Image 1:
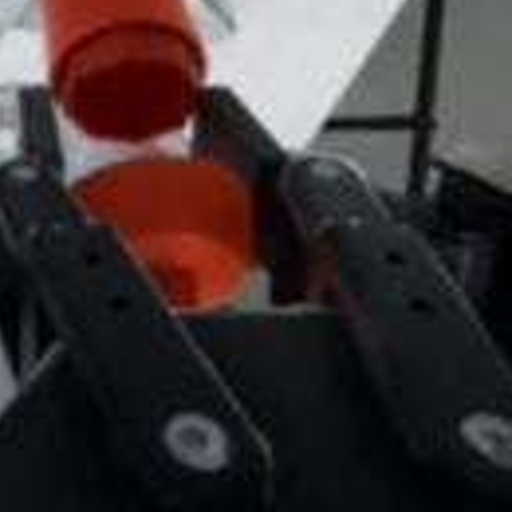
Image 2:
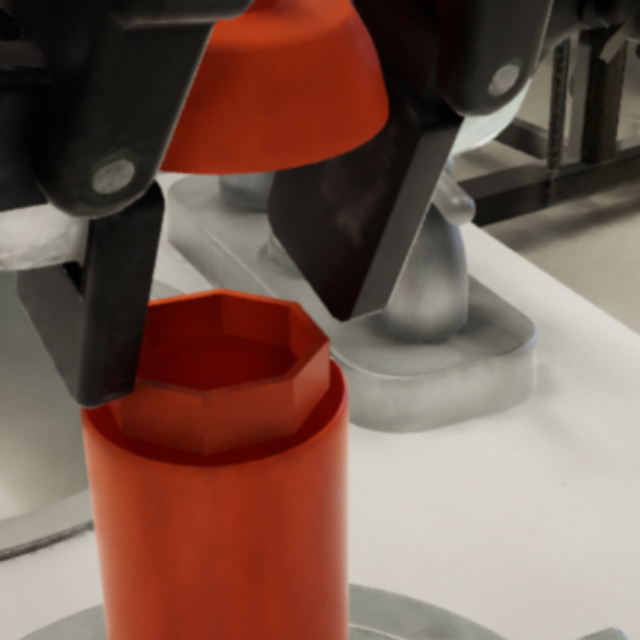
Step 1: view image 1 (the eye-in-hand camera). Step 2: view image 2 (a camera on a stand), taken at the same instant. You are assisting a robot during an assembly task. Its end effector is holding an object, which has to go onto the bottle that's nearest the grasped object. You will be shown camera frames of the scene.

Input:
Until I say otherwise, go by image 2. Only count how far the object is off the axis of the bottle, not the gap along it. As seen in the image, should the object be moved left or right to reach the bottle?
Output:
Left
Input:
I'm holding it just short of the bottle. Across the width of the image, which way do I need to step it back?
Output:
To the left.
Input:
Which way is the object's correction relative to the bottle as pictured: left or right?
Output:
Left
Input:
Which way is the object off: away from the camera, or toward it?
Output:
toward
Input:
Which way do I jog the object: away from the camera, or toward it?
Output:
away
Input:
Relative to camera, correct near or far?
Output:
Far
